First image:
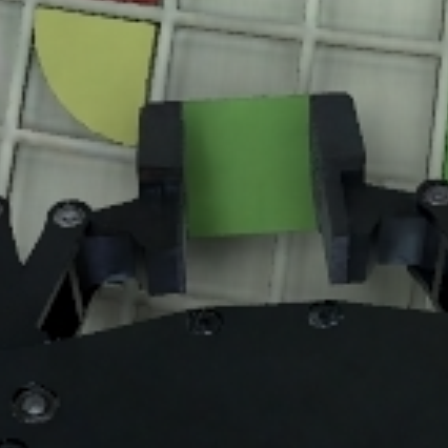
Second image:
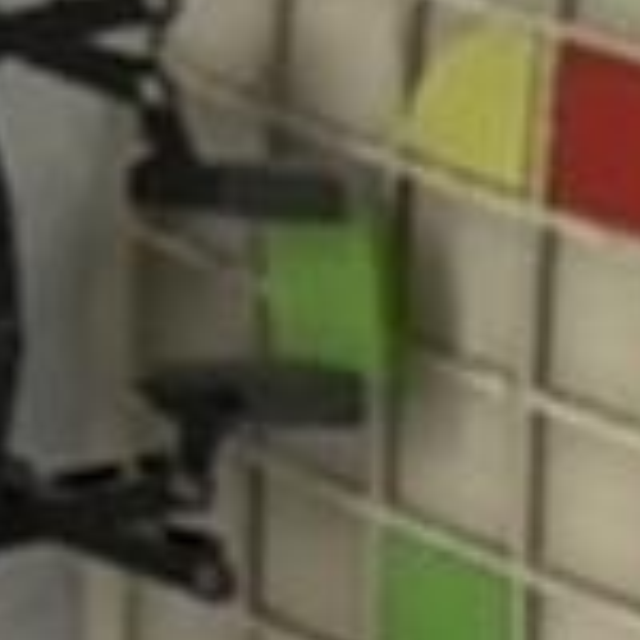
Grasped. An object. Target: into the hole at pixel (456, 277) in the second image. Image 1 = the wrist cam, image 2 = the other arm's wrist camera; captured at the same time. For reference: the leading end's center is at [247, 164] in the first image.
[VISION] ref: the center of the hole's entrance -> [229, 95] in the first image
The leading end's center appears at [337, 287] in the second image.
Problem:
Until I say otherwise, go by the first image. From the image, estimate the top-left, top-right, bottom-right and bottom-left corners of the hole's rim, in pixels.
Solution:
[173, 23], [302, 39], [286, 168], [155, 151]

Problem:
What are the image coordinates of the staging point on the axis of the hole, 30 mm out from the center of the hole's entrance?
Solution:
[228, 86]

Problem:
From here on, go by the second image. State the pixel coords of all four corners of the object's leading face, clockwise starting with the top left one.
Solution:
[276, 194], [385, 213], [402, 382], [292, 358]

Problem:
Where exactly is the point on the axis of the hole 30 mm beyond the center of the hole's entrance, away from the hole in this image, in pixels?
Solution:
[327, 285]

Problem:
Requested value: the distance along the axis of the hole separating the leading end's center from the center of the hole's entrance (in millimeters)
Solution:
12.6

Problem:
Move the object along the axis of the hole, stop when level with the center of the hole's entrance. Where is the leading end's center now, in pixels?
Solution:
[390, 284]

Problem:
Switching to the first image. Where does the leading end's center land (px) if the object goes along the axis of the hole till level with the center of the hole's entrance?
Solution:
[246, 163]

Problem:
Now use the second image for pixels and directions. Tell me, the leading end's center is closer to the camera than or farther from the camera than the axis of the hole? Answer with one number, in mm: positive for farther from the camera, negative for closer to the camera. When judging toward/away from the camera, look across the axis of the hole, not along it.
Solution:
14.3

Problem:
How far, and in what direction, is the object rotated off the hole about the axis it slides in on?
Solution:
11 degrees counterclockwise

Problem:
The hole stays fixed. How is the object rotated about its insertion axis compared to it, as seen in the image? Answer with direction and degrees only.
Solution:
counterclockwise 11 degrees

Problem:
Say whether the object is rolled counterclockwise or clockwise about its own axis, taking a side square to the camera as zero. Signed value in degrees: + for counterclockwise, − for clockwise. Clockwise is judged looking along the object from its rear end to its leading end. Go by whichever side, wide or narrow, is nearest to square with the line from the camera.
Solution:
-10

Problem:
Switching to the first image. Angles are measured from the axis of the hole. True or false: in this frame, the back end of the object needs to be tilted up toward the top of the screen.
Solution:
True

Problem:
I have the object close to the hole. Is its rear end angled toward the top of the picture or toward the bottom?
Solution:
Bottom

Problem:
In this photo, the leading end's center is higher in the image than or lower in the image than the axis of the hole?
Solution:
Lower

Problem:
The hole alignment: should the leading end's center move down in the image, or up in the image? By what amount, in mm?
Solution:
13.9 mm up
